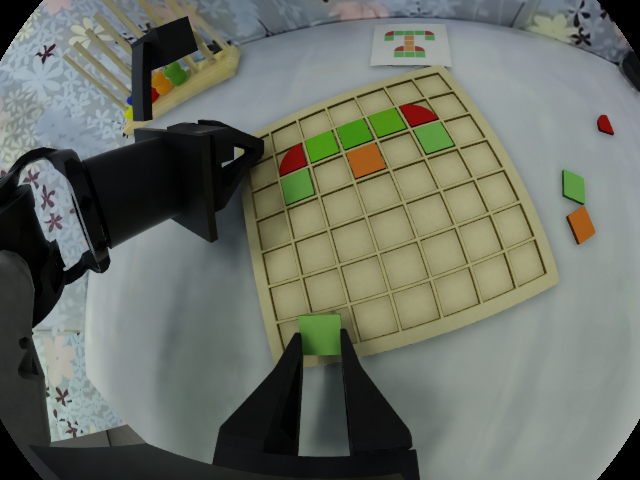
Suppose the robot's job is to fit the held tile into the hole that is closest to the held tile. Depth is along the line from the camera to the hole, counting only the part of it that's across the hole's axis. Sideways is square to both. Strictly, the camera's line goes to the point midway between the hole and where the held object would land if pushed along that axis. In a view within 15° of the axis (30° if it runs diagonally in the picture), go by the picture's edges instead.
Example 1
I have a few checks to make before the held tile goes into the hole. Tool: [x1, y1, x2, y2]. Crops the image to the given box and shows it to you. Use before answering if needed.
[290, 280, 390, 380]
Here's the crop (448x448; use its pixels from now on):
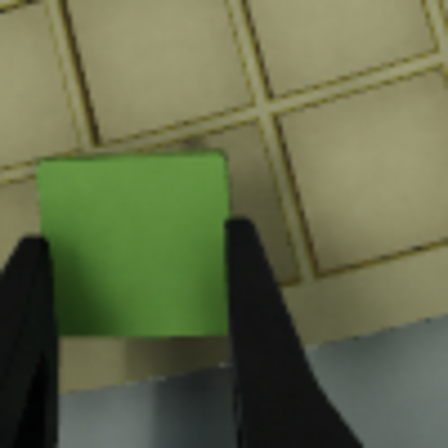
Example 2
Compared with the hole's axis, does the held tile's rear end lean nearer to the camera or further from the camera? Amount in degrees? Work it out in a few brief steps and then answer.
Leading end at (139, 242)
10 mm back along its center line: (128, 262)
If it were straight, that would be at (115, 253)
The difference has a component of 7.5 px nearer to the camera
At about 7.47 px/mm, that's 7.5 / 7.47 = 1.0 mm
Its rear end leans asin(1.0 / 10) = 6° that way, so its leading end points further from the camera
Final answer: nearer, 6 degrees
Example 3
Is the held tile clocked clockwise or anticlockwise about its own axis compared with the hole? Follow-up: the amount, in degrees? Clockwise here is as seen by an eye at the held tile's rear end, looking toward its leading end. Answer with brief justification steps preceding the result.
Across its leading end, its midline runs from (48, 244) to (233, 238)
Matched to the hole, that would run from (51, 262) to (230, 219)
So it's rolled about 12° clockwise
Final answer: clockwise, 12 degrees
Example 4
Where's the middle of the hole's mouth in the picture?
(196, 221)
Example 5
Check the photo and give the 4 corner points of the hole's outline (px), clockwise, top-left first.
(98, 161), (257, 120), (299, 280), (138, 315)
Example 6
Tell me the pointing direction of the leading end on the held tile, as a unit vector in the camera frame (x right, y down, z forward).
[0.14, 0.10, 0.99]
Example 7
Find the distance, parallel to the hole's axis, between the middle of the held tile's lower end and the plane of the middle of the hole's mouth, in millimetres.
26.9 mm
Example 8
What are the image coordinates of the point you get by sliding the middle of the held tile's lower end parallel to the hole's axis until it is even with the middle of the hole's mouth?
(192, 217)
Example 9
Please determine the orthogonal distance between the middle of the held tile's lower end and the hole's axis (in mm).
0.8 mm
